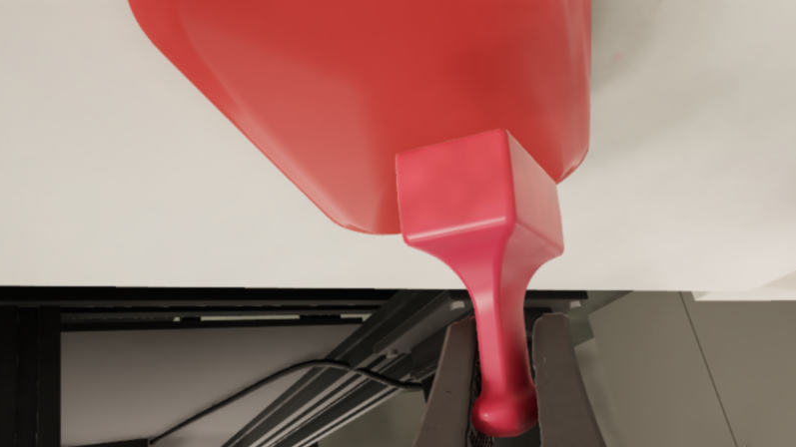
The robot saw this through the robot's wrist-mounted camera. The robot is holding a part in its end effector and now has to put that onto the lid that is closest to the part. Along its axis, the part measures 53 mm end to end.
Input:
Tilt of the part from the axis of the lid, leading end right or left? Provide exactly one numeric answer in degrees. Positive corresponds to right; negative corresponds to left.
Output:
8

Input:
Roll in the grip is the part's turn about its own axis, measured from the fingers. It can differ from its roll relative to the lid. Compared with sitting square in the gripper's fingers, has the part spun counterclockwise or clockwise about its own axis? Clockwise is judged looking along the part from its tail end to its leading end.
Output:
counterclockwise

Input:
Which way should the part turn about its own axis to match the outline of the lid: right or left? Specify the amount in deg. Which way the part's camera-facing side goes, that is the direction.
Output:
12° right

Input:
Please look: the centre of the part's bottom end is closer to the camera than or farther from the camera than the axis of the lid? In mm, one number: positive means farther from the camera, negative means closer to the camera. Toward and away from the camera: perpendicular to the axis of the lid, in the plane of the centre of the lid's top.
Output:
-12.3

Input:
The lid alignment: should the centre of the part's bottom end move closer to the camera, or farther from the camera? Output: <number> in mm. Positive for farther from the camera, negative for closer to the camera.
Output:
12.3

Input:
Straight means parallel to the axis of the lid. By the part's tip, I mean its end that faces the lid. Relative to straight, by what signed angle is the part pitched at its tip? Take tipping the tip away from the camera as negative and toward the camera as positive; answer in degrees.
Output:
+12°

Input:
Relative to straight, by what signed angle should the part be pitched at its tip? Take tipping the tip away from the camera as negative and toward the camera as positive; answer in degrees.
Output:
-12°

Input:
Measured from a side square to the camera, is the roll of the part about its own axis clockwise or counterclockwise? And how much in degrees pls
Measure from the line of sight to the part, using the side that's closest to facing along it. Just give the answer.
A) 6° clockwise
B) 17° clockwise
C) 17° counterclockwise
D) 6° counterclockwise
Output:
C
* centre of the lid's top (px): (427, 119)
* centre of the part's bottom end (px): (484, 169)
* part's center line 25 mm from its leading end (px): (498, 290)
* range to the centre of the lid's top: 15.0 cm
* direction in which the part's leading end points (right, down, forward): [-0.10, -0.99, 0.12]
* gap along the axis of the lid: 24.0 mm
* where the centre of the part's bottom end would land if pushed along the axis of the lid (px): (459, 75)
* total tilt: 15°
